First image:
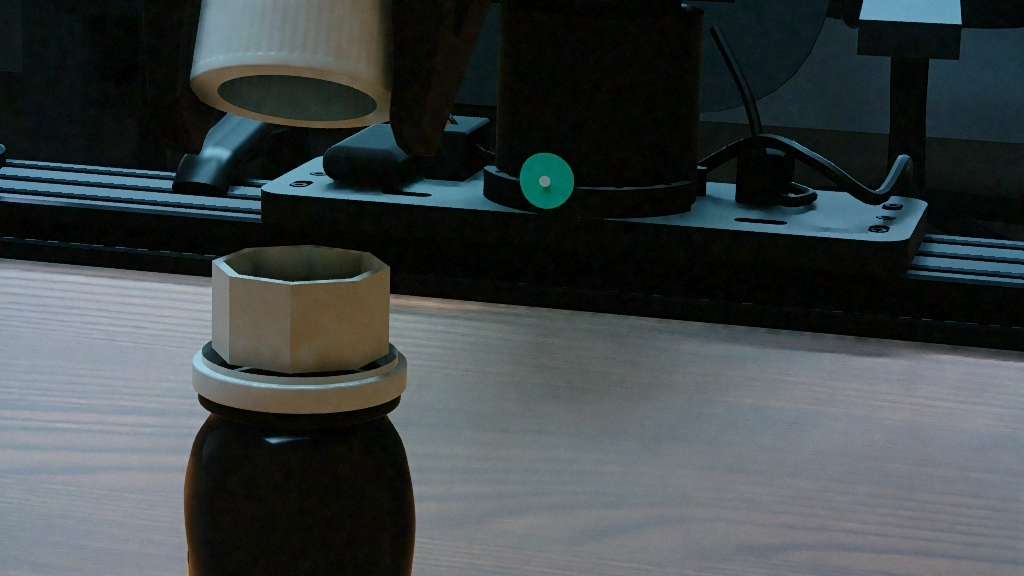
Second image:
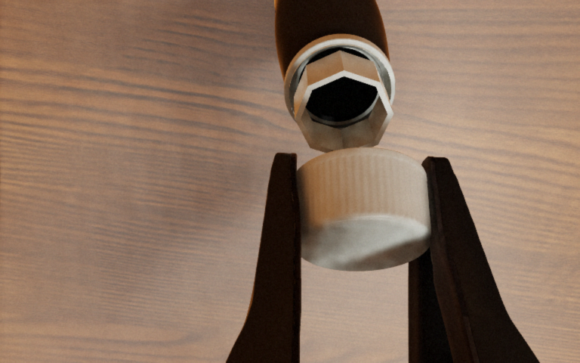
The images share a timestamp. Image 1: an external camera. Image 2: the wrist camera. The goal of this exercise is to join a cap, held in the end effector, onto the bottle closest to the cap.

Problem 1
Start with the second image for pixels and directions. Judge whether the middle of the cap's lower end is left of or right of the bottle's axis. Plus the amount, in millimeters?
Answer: Right, 0.5 mm
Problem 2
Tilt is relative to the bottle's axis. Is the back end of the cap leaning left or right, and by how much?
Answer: Left, 6°
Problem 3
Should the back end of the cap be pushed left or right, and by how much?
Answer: Right, 6°
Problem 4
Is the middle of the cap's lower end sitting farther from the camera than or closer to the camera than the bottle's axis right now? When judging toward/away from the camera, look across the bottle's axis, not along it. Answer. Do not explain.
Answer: Farther
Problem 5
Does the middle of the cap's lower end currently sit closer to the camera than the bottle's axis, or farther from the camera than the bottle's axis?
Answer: Farther
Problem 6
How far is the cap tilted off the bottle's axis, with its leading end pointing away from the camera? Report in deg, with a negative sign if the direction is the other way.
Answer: -25
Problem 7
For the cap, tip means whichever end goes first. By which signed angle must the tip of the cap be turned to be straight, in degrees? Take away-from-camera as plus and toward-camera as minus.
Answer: +25°
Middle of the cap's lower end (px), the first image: [297, 98]
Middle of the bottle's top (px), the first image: [301, 263]
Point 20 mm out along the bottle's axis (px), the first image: [302, 120]
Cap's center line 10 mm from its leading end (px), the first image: [304, 29]
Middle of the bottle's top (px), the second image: [344, 116]
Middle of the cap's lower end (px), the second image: [358, 183]
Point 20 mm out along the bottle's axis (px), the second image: [351, 159]
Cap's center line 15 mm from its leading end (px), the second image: [362, 245]
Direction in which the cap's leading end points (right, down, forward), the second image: [0.00, -0.87, 0.50]
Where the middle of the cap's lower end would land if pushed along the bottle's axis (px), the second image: [349, 133]
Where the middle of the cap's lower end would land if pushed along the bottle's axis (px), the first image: [295, 255]
